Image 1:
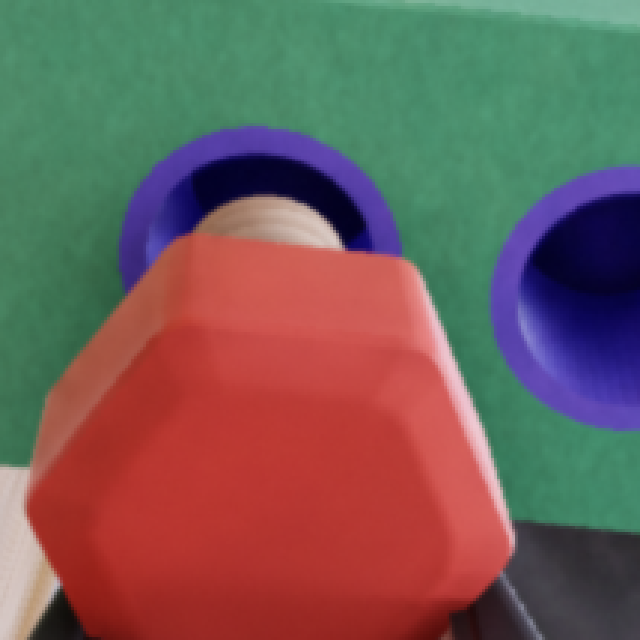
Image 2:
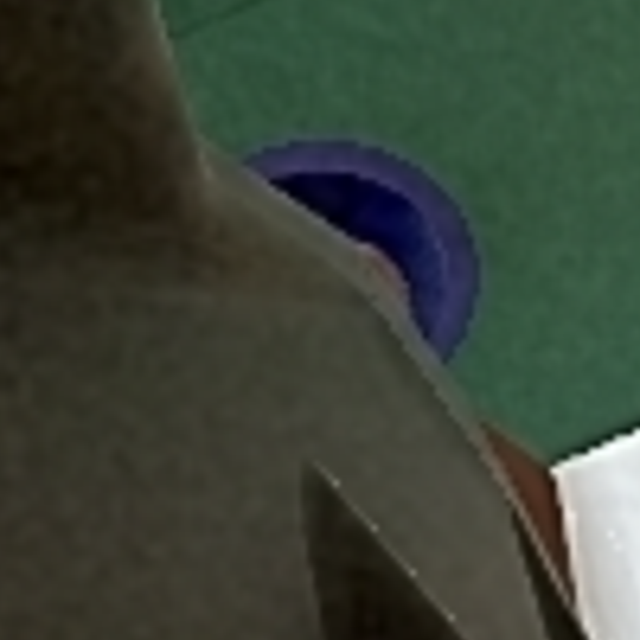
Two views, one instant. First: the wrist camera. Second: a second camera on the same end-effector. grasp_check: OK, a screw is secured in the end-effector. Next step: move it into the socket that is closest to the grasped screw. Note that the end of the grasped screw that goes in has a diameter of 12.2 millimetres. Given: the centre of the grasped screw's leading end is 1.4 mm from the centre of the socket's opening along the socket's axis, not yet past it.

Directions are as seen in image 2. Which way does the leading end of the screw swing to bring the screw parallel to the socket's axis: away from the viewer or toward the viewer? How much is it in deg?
1° away
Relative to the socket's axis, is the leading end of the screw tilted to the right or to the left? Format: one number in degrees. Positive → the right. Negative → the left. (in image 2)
7
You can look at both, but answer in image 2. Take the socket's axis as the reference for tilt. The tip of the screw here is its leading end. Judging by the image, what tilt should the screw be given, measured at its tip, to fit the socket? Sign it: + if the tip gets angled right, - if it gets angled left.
-7°
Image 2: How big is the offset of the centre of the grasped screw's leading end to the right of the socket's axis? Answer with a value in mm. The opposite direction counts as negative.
0
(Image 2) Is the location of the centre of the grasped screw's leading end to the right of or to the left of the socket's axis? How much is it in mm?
0 mm
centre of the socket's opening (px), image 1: [260, 262]
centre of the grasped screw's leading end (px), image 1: [263, 270]
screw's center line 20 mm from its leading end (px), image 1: [268, 405]
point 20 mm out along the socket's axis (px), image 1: [222, 386]
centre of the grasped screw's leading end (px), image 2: [310, 307]
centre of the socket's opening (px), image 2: [313, 292]
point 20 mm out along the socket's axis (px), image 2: [361, 484]
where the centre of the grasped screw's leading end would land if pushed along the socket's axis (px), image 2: [307, 295]
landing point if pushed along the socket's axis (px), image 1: [265, 262]
